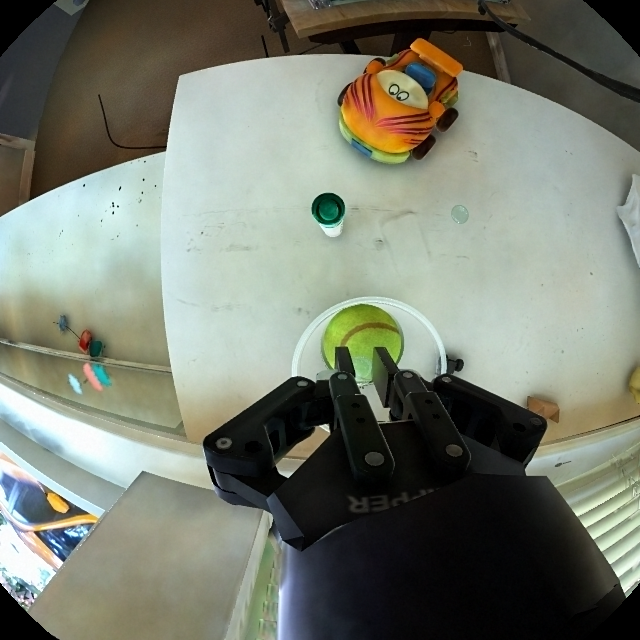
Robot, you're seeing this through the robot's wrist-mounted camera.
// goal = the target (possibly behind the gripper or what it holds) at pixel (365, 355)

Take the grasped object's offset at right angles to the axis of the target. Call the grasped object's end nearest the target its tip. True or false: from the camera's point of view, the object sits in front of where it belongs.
True

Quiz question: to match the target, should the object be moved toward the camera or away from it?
Away from it

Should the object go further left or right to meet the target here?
right

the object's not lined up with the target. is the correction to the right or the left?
to the right
